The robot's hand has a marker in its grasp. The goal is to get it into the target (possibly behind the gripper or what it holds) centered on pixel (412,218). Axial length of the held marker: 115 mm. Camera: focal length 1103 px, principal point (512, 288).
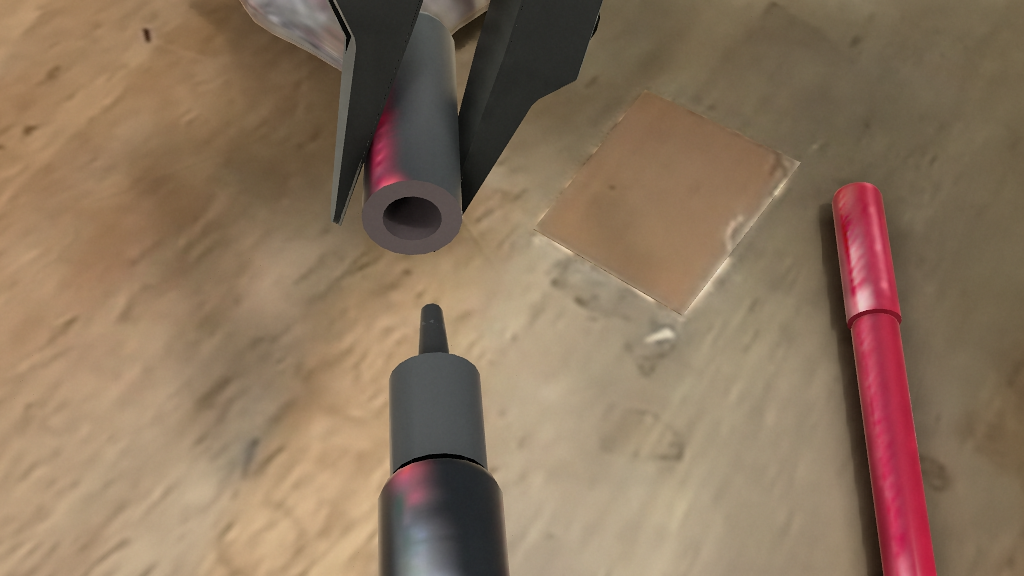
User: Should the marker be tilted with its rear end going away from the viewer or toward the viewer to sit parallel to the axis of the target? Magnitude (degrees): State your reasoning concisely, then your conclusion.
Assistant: If it were straight, the marker would be seen about 47° from end-on
It's seen about 48° from end-on
Its rear end leans 48 - 47 = 1° away from the viewer, so its leading end points toward the viewer
Answer: Toward, 1°
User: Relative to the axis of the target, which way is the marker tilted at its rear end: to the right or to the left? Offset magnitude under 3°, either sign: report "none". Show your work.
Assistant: Leading end at (431, 309)
30 mm back along its center line: (440, 500)
If it were straight, that would be at (433, 497)
The difference has a component of 6.7 px to the right
At about 8.6 px/mm, that's 6.7 / 8.6 = 0.8 mm
Its rear end leans asin(0.8 / 30) = 2° that way, so its leading end points to the left
Answer: none
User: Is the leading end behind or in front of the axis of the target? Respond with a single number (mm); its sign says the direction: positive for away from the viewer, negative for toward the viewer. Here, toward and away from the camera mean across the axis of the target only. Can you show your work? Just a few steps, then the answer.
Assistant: Leading end at (431, 309), target at (412, 218)
Gap along the axis ≈ 23.4 mm
Pushed straight in, it lands at (429, 195)
Its miss has a component of 23.1 px toward the viewer
Scale that way ≈ 4.97 px/mm
Offset = 23.1 / 4.97 = 4.6 mm
Answer: -4.6
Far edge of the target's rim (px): (412, 240)
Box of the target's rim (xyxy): [382, 196, 441, 240]
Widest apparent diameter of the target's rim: 59 px
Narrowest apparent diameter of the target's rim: 44 px
